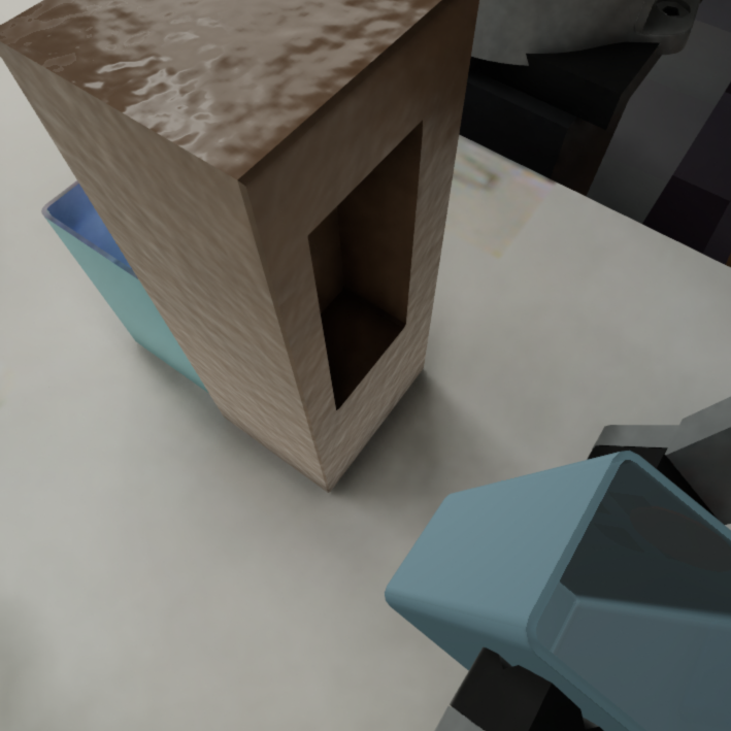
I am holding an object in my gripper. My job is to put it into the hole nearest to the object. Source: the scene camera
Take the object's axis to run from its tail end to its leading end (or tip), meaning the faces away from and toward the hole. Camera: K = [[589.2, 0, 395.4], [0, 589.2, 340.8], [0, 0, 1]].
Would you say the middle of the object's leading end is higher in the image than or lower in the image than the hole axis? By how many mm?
29.0 mm lower
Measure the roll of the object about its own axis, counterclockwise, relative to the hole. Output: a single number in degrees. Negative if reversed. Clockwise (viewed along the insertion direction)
-1
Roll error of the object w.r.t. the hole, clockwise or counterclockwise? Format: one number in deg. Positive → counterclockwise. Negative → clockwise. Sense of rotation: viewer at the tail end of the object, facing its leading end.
-1
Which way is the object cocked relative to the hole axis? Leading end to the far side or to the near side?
Near side
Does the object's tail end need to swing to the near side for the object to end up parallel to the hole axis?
Yes
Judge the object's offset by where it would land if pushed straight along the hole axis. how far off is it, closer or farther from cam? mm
closer, 3.9 mm
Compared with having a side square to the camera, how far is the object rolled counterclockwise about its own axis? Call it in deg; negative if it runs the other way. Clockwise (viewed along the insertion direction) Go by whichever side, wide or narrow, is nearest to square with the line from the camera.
-15
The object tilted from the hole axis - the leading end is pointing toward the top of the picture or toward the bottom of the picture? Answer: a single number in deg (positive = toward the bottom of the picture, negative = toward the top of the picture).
-6
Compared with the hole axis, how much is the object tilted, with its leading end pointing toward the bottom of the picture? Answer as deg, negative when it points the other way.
-6
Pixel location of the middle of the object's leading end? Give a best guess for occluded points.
(471, 537)
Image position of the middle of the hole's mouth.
(371, 293)
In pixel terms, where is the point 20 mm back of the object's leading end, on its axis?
(557, 607)
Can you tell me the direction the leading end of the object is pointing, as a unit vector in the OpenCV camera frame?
[-0.77, -0.63, 0.00]
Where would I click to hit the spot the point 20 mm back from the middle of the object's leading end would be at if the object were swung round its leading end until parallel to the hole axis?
(571, 606)
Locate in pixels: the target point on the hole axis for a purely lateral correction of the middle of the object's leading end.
(554, 403)
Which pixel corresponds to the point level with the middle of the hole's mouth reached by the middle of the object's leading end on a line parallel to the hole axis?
(288, 408)
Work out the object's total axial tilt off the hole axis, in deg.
17
